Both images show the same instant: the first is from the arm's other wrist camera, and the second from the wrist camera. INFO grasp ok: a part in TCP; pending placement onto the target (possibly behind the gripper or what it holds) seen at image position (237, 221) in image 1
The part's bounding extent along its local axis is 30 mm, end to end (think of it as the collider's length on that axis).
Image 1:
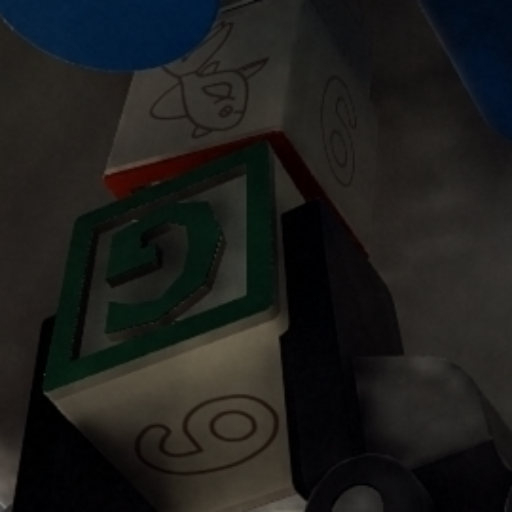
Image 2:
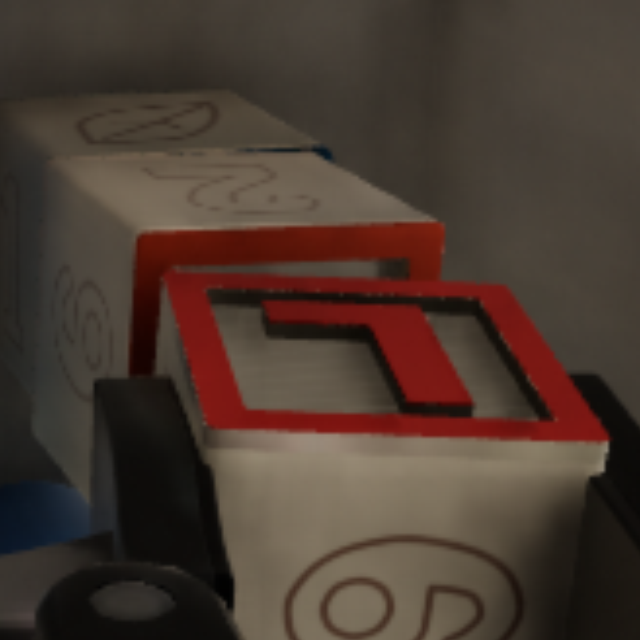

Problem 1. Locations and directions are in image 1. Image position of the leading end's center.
(221, 252)

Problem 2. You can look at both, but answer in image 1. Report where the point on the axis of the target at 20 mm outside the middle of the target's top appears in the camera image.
(216, 343)

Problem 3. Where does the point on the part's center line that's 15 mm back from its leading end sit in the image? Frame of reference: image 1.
(220, 333)

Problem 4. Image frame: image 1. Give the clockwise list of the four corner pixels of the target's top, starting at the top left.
(97, 179), (281, 131), (372, 262), (201, 296)

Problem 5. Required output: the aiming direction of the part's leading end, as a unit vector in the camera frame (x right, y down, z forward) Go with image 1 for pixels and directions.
[-0.02, -0.52, 0.85]

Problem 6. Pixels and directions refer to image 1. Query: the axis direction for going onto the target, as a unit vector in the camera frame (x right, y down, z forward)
[0.12, -0.68, 0.73]

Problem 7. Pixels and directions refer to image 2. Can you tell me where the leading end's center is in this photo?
(313, 431)

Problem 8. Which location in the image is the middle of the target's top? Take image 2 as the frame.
(281, 387)

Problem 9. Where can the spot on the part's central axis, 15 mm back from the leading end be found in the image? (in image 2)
(344, 515)

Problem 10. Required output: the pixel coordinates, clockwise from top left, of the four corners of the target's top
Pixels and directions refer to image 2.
(136, 231), (448, 220), (415, 529), (117, 550)

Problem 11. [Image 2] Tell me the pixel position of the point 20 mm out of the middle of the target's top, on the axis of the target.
(373, 468)

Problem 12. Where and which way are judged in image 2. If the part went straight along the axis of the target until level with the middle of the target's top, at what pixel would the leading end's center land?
(285, 406)

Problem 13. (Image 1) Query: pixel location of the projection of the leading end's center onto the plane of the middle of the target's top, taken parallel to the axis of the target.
(228, 214)

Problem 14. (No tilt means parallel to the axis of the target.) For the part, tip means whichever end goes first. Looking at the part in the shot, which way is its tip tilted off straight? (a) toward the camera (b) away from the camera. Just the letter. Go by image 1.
b

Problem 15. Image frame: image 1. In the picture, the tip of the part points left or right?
left

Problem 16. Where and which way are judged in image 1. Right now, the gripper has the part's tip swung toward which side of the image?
Left

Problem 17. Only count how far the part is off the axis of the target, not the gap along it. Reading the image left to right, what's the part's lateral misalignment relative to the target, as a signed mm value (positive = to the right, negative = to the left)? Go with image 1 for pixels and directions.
-1 mm

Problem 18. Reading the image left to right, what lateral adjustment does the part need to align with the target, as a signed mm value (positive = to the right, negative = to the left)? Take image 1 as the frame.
+1 mm

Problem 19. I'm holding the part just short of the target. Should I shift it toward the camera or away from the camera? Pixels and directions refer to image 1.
I should shift it away from the camera.

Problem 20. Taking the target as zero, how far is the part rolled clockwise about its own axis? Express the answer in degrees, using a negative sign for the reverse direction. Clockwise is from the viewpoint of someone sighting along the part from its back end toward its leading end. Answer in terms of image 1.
0

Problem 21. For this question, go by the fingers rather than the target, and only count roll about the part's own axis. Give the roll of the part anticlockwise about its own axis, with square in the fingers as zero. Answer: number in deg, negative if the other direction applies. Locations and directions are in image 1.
-3

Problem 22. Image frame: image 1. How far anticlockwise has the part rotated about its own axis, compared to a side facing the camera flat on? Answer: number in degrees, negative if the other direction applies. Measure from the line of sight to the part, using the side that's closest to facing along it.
29
